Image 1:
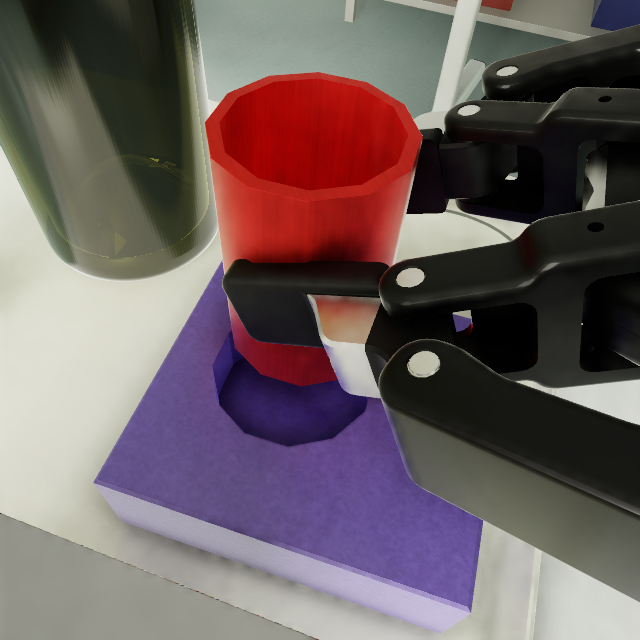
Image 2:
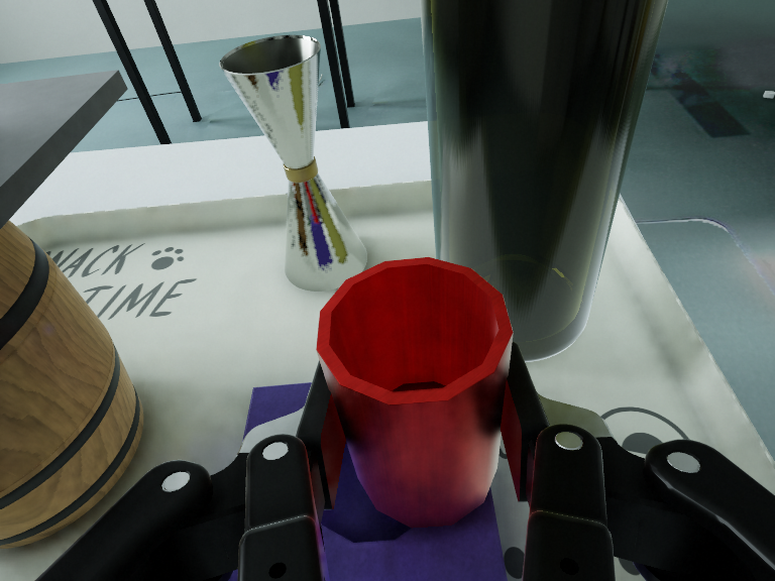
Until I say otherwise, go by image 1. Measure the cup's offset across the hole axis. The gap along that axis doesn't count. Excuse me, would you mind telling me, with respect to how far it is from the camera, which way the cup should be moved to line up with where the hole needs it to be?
Nearer the camera
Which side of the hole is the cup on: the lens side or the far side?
the far side
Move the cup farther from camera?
No
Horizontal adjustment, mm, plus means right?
-2.9 mm
